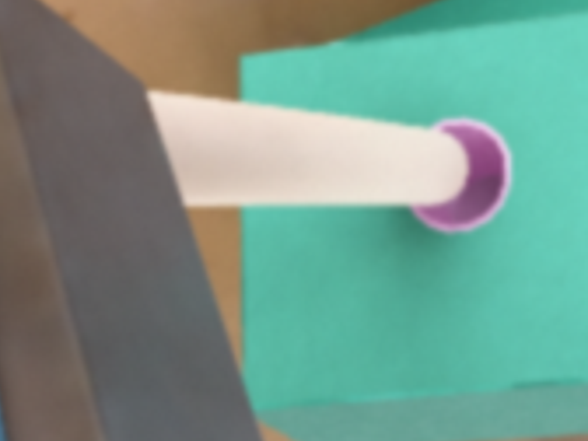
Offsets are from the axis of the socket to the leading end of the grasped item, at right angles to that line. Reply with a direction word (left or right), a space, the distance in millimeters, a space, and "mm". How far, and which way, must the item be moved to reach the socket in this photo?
right 3 mm

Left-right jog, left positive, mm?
-3 mm

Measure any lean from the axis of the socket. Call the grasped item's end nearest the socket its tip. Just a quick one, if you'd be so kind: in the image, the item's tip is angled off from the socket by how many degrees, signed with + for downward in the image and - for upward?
-17°

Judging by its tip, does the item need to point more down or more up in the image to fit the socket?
down

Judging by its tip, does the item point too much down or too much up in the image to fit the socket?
up
